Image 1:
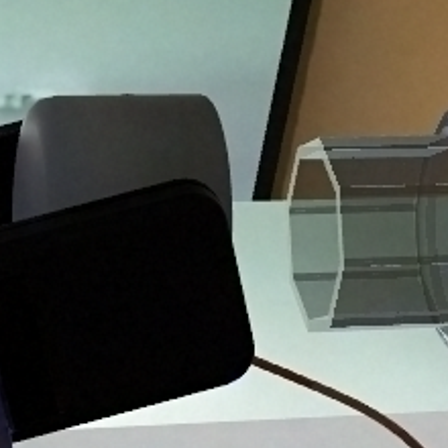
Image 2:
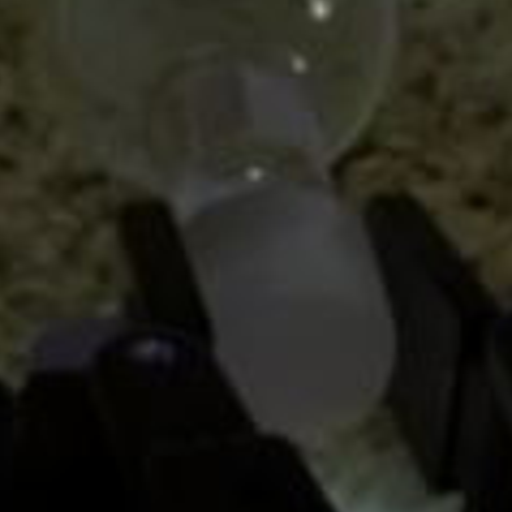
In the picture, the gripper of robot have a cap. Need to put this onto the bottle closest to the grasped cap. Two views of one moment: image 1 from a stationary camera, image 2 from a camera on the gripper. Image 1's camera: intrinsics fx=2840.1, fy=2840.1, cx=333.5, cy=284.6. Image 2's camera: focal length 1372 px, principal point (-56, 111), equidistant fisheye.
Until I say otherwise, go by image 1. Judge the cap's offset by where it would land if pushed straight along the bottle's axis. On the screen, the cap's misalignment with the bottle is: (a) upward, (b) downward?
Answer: (a) upward
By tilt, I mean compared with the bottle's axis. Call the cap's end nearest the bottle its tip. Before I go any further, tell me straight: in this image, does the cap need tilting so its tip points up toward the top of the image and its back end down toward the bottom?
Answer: Yes
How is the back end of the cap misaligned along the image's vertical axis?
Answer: Tilted up
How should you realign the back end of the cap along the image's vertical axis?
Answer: Tilt it down
